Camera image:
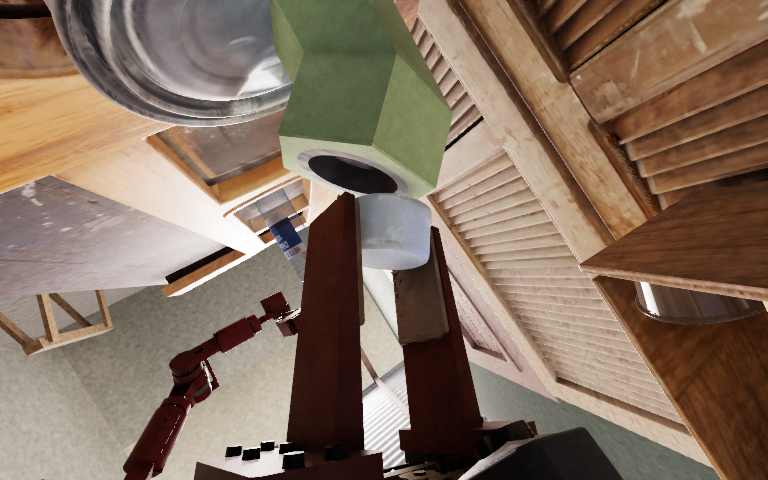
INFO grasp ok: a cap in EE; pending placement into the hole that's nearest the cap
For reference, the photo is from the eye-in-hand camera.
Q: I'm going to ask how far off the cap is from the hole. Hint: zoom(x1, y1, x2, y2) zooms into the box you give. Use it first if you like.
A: zoom(210, 120, 520, 430)
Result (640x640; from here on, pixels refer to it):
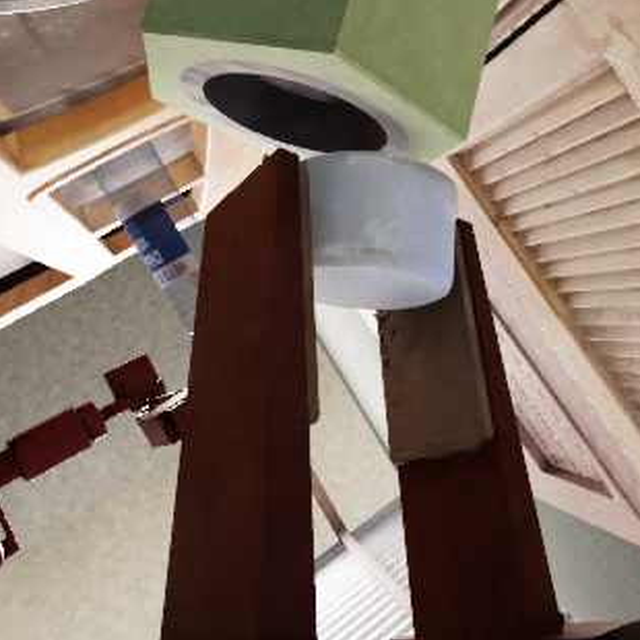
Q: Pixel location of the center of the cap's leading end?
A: (367, 193)
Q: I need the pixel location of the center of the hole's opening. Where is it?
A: (295, 118)
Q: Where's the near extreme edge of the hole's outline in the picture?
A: (297, 82)
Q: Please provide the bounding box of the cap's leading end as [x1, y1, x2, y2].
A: [278, 150, 457, 226]
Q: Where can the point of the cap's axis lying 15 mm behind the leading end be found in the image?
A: (362, 275)
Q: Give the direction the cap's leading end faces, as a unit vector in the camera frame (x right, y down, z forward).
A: [0.06, -0.94, 0.33]
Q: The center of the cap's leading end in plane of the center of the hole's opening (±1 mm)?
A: no
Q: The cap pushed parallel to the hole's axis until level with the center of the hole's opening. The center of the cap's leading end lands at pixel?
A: (380, 144)
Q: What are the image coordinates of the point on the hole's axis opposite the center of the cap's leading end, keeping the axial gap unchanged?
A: (282, 168)
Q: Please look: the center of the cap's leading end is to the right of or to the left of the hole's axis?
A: right
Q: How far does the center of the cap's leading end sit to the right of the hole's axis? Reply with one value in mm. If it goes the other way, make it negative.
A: 15.3
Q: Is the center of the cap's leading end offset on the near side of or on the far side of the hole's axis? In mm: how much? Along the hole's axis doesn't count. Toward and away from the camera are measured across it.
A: far side, 1.0 mm
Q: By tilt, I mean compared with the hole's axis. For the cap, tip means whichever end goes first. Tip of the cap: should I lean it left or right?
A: Right.
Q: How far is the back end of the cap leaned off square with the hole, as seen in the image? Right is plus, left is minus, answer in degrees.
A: 9°
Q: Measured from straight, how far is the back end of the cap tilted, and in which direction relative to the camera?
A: 11°, toward the camera
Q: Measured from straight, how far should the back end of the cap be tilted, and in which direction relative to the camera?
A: 11°, away from the camera
